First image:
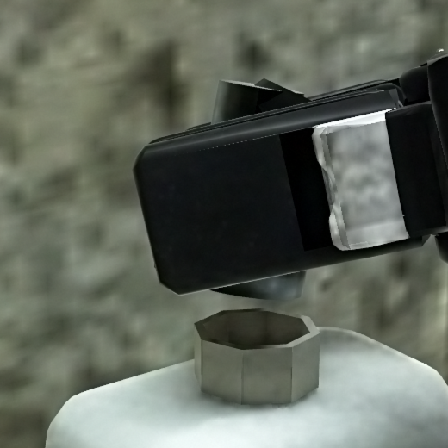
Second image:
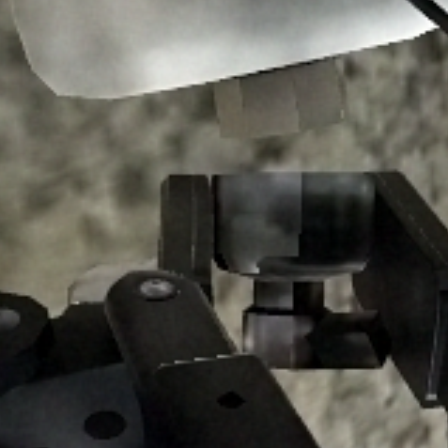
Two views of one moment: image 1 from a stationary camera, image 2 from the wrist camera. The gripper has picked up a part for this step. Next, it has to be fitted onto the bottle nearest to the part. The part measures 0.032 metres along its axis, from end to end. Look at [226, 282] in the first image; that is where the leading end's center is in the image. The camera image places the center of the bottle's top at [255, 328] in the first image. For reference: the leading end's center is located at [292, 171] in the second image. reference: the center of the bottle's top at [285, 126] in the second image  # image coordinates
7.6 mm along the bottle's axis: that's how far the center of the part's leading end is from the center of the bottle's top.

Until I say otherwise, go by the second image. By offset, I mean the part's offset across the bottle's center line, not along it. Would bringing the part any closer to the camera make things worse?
No

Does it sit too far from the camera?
Yes.

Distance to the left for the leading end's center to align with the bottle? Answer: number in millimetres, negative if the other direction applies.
+0.1

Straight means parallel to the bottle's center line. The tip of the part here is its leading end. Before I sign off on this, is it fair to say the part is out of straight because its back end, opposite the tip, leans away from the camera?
No

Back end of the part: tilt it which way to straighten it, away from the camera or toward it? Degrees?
Away from the camera, 9°

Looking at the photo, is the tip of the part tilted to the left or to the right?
To the right.

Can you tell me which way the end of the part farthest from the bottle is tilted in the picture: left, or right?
Left
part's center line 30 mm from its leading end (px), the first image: [259, 88]
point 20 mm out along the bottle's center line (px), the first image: [257, 204]
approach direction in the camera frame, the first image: [0.05, 0.93, 0.36]
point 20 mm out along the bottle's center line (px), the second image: [303, 254]
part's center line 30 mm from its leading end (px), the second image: [285, 360]
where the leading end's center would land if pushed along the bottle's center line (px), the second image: [285, 123]
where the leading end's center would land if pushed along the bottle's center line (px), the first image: [226, 328]

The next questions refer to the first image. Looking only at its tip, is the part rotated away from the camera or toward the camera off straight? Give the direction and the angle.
Toward the camera, 10°

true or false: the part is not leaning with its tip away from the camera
true
